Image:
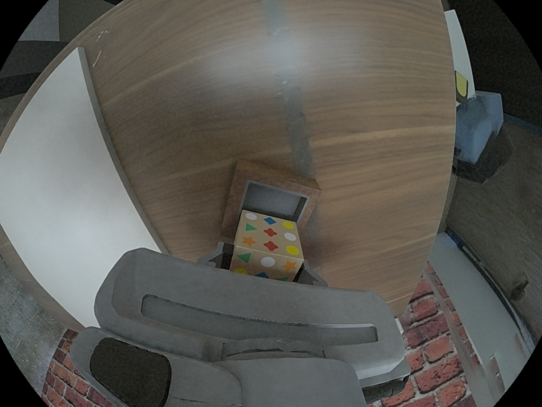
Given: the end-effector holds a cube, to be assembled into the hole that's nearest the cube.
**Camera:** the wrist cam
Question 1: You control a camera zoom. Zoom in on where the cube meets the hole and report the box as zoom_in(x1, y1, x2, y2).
zoom_in(200, 130, 380, 310)
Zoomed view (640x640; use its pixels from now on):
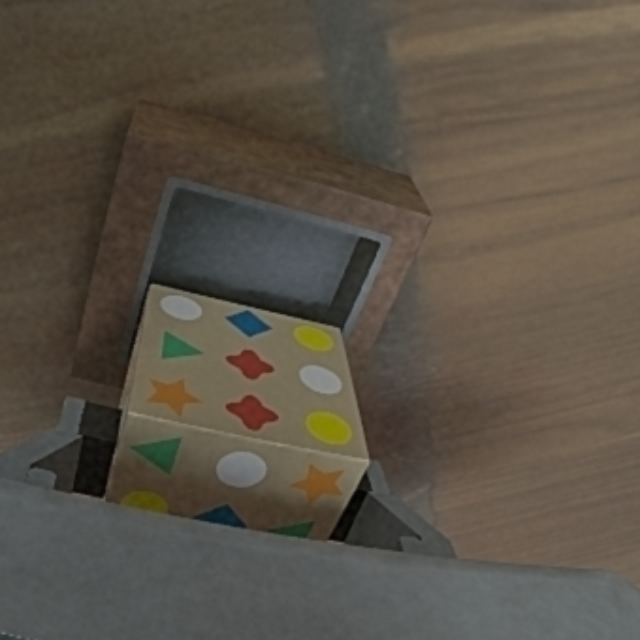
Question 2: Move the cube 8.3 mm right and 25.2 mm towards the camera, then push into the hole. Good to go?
Yes. It's already straight, so go ahead.
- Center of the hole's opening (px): (248, 304)
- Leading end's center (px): (221, 381)
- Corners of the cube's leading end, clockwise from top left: (150, 281), (341, 327), (281, 463), (113, 428)
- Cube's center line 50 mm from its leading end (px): (220, 509)
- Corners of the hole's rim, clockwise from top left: (174, 186), (382, 242), (310, 401), (126, 359)
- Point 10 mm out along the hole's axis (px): (250, 324)
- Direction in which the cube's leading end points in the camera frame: [-0.03, -0.47, 0.88]
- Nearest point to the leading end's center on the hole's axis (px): (248, 307)
